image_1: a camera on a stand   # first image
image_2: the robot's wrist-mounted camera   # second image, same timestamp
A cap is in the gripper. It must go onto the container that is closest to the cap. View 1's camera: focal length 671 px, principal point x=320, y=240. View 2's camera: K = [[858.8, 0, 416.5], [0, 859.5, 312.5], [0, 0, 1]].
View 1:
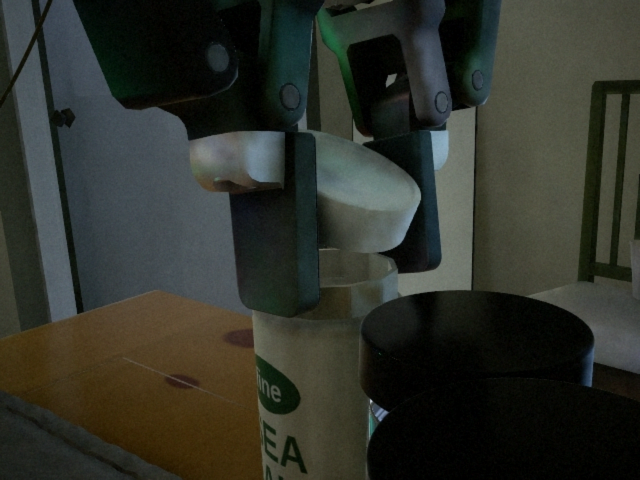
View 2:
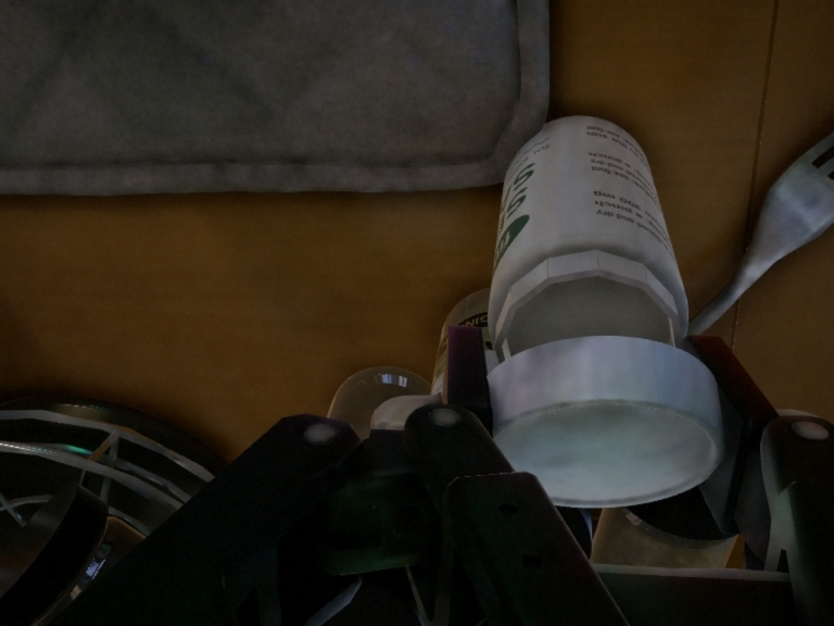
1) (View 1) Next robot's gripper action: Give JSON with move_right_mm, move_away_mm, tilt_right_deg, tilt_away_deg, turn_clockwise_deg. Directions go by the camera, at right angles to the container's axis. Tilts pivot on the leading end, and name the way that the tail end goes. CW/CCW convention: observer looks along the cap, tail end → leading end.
{"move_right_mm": -0.2, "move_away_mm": 0.0, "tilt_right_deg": -20, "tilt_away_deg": 15, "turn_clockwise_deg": 0}
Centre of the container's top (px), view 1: x=327, y=265
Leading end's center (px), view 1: x=326, y=206
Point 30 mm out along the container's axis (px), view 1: x=324, y=149
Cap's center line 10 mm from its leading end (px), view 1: x=339, y=172
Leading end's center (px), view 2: x=594, y=399
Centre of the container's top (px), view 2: x=589, y=352
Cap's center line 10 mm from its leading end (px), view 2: x=598, y=450
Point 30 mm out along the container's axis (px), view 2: x=599, y=450
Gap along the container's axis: 16 mm
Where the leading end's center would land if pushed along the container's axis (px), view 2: x=589, y=352
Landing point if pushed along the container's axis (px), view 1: x=328, y=265
